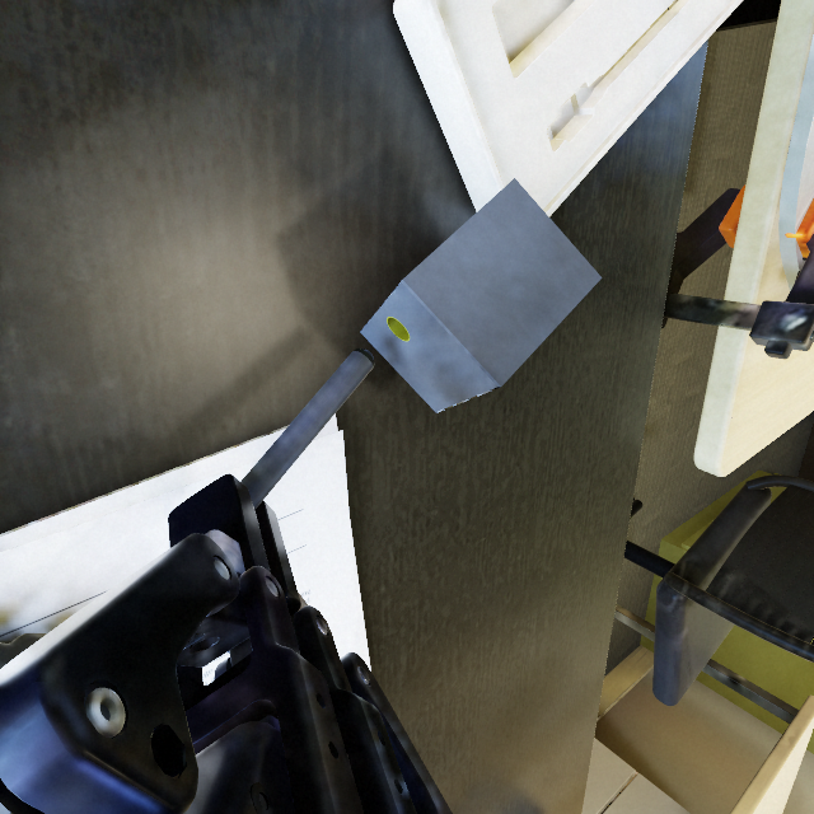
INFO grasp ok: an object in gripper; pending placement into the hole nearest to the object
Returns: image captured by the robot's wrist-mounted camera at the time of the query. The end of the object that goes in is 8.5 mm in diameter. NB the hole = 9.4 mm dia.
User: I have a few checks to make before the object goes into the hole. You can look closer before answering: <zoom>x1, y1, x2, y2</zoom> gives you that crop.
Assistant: <zoom>290, 270, 440, 420</zoom>
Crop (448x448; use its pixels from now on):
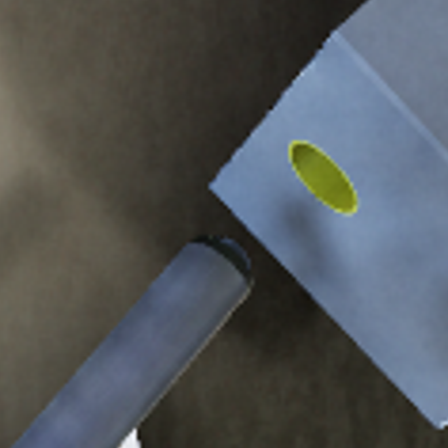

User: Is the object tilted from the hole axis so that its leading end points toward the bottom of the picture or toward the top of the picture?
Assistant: up

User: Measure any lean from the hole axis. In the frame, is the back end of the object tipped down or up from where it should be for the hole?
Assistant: down

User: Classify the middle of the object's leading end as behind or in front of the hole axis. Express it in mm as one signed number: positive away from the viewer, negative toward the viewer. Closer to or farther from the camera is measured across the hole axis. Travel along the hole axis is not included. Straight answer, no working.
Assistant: 5.9
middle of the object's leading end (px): (235, 247)
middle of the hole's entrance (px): (323, 177)
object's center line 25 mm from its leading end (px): (93, 414)
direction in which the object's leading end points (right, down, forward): [0.56, -0.73, 0.39]
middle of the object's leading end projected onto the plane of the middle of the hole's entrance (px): (301, 185)
